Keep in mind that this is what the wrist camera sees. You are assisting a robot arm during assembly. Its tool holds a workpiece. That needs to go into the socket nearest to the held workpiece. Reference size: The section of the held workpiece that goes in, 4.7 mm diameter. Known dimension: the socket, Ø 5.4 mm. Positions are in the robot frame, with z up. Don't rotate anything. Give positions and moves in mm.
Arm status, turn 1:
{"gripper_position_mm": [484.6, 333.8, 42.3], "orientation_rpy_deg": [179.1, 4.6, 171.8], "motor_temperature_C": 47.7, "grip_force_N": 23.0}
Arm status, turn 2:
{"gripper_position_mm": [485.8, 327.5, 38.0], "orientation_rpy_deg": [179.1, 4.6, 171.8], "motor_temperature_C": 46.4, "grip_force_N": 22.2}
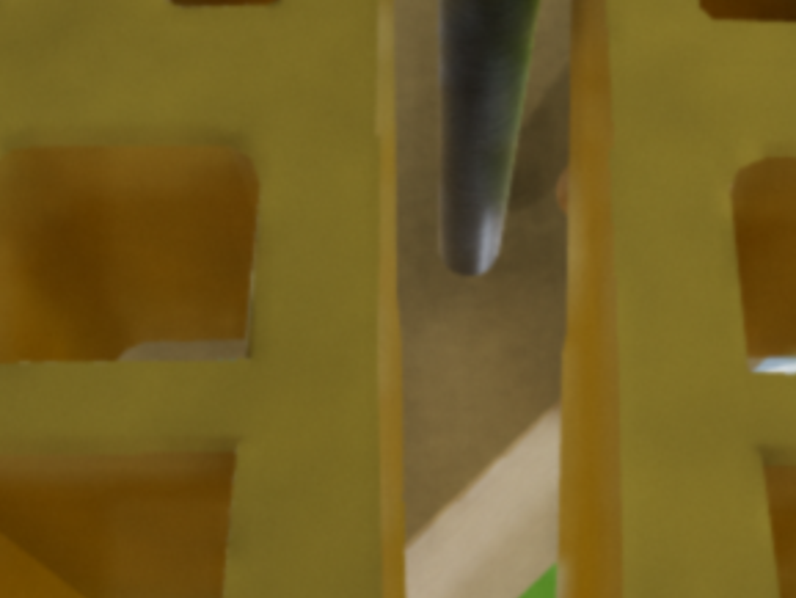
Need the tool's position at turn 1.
[484.6, 333.8, 42.3]
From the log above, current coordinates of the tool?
[485.8, 327.5, 38.0]
